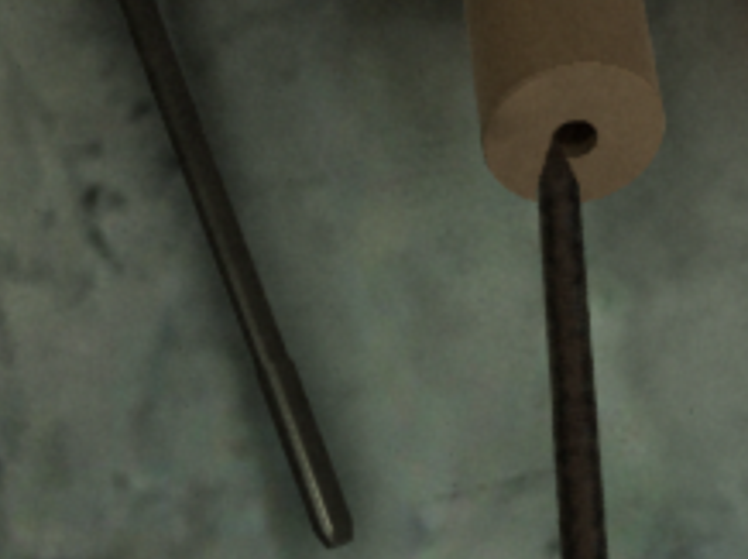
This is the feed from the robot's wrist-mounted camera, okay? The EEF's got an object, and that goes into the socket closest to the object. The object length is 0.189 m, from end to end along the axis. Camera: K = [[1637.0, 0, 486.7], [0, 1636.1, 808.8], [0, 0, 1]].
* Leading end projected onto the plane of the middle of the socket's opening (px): [549, 114]
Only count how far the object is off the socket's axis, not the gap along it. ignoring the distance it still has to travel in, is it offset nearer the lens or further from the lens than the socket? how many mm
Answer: nearer the lens, 4.7 mm
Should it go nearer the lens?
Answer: No
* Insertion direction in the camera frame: [-0.10, -0.92, 0.37]
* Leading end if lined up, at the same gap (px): [579, 172]
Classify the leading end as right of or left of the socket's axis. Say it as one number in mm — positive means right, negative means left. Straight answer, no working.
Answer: -2.3
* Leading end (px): [555, 147]
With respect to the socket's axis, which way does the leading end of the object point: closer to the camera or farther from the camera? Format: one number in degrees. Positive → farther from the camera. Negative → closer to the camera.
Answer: 1
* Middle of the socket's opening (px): [573, 139]
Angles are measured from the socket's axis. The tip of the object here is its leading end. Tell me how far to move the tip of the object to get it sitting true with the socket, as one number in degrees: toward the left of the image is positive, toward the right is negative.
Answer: 3°
